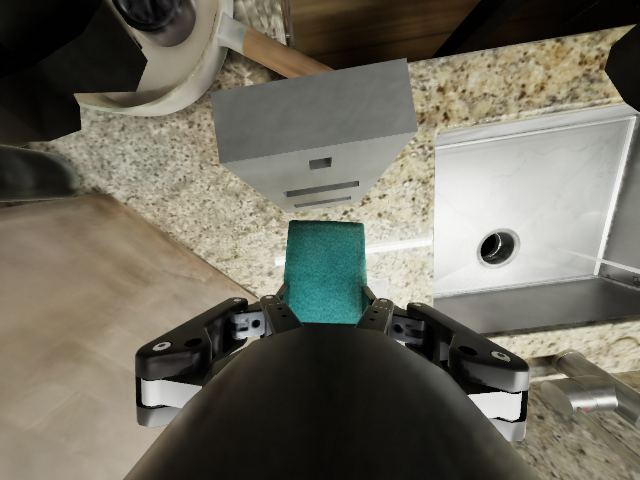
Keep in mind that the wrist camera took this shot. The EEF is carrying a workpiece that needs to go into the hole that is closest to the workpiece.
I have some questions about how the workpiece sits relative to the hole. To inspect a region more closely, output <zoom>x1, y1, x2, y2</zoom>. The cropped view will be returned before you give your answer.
<zoom>250, 160, 450, 360</zoom>
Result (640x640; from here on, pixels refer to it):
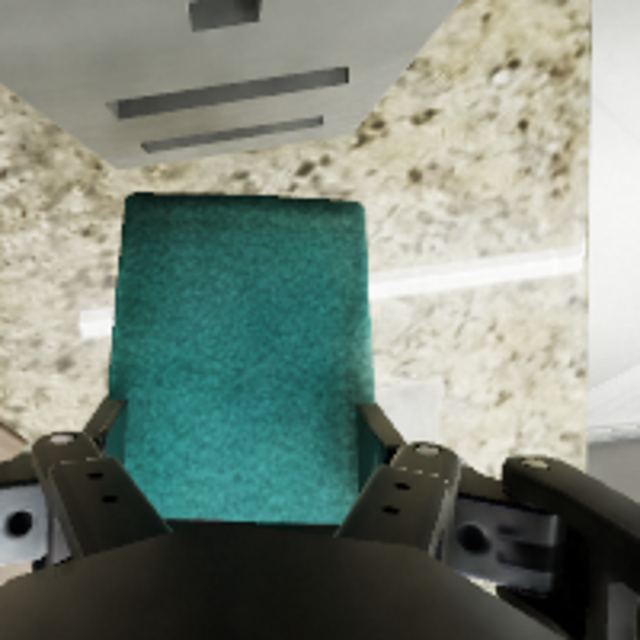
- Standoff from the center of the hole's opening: 34 mm
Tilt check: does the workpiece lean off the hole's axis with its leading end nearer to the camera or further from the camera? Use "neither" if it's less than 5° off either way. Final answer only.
Further
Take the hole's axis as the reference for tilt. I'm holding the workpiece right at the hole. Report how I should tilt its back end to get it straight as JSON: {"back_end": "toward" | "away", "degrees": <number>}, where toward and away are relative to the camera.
{"back_end": "away", "degrees": 15}
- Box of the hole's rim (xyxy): [105, 68, 348, 118]
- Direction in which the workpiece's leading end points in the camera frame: [0.02, -0.96, 0.26]
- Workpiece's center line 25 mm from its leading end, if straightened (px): (259, 285)
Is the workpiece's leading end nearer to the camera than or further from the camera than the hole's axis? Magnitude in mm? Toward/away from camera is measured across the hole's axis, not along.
Unclear from this view: probably between 7 mm nearer and 8 mm further. I'd look again from closer, or from another side.
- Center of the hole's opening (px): (231, 92)
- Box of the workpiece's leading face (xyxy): [128, 189, 358, 216]
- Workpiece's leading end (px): (247, 203)
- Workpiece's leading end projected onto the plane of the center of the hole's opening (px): (231, 93)
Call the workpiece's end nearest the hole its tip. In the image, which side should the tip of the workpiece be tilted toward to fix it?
Left
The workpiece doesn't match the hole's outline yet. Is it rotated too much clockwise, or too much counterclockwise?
It's rotated too much clockwise.
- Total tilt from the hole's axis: 17°
